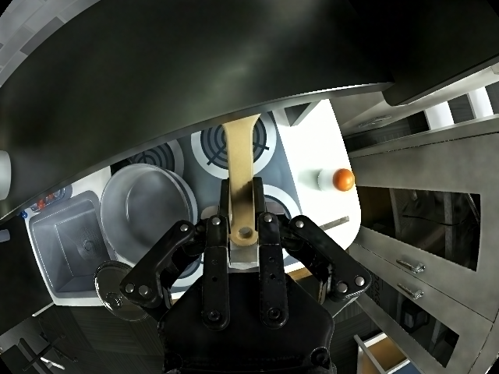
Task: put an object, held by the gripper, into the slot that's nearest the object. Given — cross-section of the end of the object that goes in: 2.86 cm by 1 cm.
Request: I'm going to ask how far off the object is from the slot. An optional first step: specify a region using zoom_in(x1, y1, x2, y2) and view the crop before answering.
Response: zoom_in(190, 140, 330, 280)
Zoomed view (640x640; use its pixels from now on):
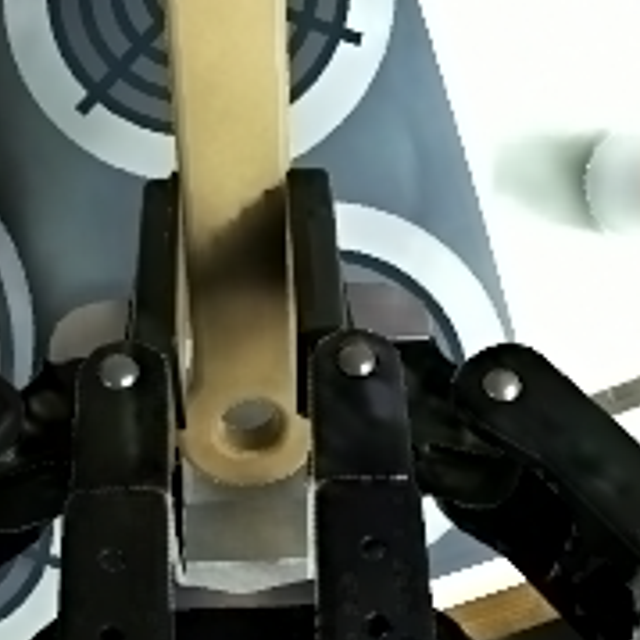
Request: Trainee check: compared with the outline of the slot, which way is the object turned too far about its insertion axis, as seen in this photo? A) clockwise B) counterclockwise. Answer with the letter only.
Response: B
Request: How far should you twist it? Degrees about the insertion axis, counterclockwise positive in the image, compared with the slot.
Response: -5
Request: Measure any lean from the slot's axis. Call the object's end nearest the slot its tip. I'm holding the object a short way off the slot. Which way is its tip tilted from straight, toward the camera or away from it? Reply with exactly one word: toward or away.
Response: toward
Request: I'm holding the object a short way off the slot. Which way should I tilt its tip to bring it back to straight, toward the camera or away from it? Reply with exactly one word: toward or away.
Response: away
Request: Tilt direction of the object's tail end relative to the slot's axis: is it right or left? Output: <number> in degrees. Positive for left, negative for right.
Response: 1
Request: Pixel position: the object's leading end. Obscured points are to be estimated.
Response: x=251, y=474
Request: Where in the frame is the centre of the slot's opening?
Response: x=260, y=473
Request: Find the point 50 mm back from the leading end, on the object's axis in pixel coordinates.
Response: x=237, y=242
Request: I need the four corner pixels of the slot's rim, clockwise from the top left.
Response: x=178, y=451, x=339, y=444, x=346, y=495, x=176, y=503
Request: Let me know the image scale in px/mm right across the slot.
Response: 5.0
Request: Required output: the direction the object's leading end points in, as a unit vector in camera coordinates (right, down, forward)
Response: [0.04, 0.92, 0.38]
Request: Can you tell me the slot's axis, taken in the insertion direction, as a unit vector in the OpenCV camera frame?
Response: [0.02, 0.87, 0.50]
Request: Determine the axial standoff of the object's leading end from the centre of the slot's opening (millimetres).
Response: 3 mm
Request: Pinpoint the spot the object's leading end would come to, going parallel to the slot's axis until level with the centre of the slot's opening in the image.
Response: x=252, y=483
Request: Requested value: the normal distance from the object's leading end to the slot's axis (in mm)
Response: 3 mm
